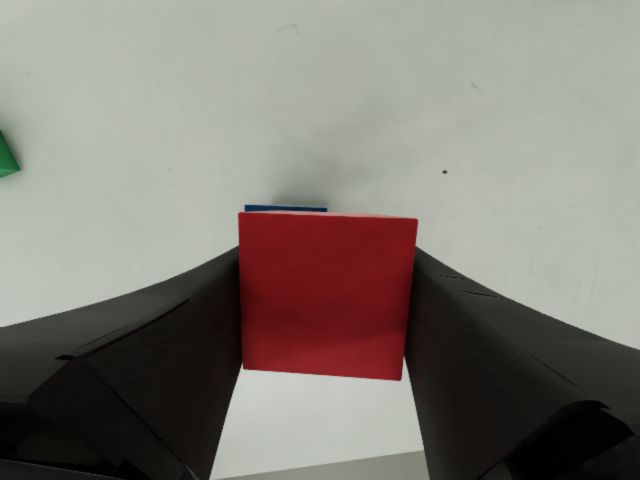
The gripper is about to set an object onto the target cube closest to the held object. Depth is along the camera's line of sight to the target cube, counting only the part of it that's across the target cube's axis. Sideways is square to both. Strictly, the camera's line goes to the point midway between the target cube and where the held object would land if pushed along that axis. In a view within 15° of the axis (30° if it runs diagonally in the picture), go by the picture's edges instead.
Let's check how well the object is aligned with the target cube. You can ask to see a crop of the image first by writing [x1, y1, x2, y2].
[200, 90, 490, 380]
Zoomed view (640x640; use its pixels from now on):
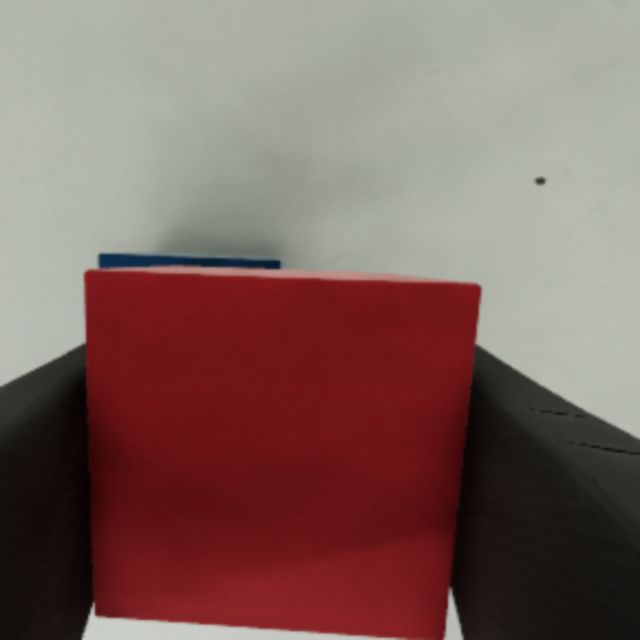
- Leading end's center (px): (278, 373)
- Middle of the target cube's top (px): (187, 347)
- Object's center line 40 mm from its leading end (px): (273, 436)
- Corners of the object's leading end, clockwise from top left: (176, 265), (391, 273), (376, 476), (175, 465)
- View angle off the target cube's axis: 18 degrees
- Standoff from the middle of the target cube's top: 15.8 mm
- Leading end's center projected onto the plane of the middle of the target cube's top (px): (280, 358)

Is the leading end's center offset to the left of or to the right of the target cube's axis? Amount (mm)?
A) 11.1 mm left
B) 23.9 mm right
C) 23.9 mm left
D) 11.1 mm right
B

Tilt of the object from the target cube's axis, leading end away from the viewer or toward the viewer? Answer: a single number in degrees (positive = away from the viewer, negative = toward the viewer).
2

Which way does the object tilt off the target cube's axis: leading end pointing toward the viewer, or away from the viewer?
Away
